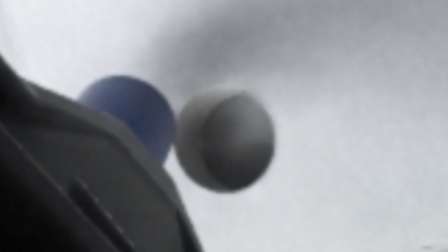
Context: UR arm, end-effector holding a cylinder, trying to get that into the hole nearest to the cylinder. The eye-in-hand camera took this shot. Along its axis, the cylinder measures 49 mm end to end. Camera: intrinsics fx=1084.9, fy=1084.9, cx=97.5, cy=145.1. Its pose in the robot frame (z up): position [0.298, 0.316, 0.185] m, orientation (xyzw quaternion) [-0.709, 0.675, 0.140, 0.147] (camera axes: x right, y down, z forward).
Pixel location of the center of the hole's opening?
(223, 139)
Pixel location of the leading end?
(122, 125)
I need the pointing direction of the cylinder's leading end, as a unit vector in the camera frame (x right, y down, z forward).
[0.20, -0.30, 0.93]
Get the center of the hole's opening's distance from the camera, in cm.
17.2 cm
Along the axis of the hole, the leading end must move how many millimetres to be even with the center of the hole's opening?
14.6 mm
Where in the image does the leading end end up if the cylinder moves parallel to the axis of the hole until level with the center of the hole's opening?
(156, 128)
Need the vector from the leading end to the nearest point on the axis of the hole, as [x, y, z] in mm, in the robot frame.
[-1.2, -11.2, 0.0]
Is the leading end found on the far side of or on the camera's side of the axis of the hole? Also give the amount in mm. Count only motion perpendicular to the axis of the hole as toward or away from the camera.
Far side, 11.2 mm
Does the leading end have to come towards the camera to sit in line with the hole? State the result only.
Yes
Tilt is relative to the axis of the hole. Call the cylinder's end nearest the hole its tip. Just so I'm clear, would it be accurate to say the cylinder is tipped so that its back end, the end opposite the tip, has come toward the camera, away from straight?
Yes
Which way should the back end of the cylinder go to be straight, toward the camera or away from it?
Away from the camera, by 13°.
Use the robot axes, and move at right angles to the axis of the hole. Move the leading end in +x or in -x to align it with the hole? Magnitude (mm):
-x, 1.2 mm
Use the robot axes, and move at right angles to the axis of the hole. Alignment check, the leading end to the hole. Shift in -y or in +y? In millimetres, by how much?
-y, 11.2 mm
